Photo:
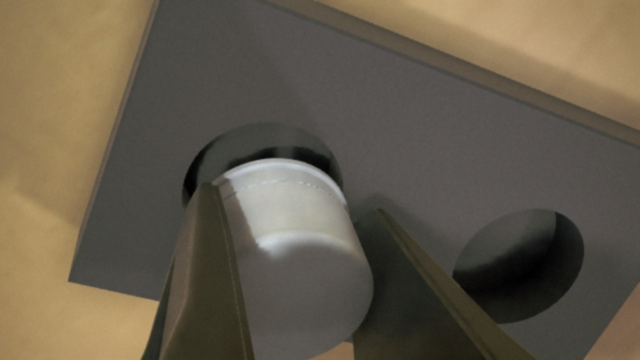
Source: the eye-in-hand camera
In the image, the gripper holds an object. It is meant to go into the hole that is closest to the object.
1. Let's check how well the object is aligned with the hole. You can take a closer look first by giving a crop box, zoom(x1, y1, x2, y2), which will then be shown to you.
zoom(160, 60, 460, 360)
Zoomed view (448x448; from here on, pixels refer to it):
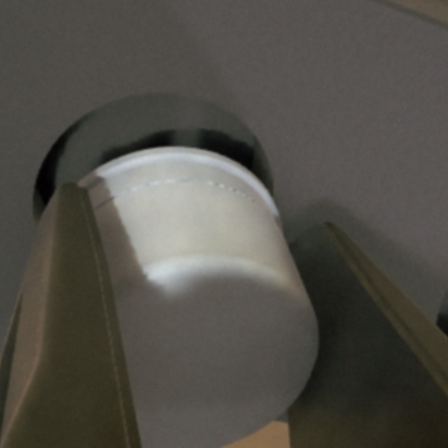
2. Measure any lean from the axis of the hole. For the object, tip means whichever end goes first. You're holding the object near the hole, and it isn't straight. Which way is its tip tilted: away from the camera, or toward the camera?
toward
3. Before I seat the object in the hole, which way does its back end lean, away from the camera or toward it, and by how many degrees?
Away from the camera, by 5 degrees.
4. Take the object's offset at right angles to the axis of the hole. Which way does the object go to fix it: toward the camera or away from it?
Toward the camera, 3.4 mm.
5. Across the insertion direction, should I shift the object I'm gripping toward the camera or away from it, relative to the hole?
I should shift it toward the camera.
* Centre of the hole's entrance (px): [155, 203]
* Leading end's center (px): [164, 247]
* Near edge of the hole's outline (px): [130, 95]
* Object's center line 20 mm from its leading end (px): [186, 347]
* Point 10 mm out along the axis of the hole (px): [164, 241]
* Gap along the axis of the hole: 6.1 mm
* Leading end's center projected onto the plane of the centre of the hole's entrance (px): [159, 224]
